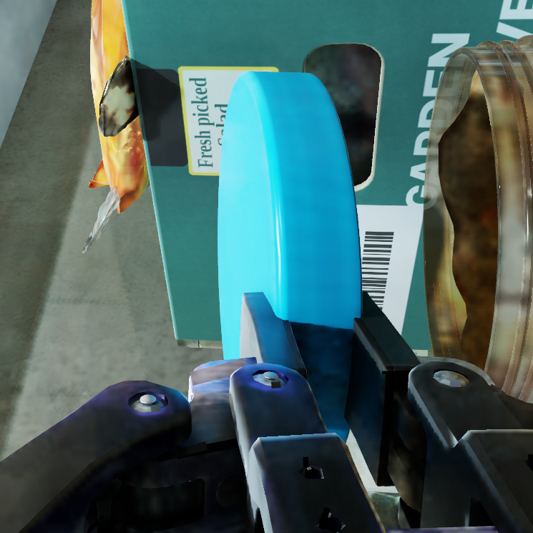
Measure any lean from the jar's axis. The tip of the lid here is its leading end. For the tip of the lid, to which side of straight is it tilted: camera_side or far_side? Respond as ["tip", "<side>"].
["tip", "far_side"]
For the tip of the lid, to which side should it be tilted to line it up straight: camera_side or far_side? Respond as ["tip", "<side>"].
["tip", "camera_side"]
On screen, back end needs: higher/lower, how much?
Higher, 3°
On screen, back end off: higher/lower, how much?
Lower, 3°
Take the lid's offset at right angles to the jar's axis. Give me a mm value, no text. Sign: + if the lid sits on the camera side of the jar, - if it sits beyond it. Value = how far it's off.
-7.3
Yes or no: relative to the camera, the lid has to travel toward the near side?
Yes
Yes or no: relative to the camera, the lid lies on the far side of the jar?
Yes
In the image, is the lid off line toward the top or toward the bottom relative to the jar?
Toward the bottom
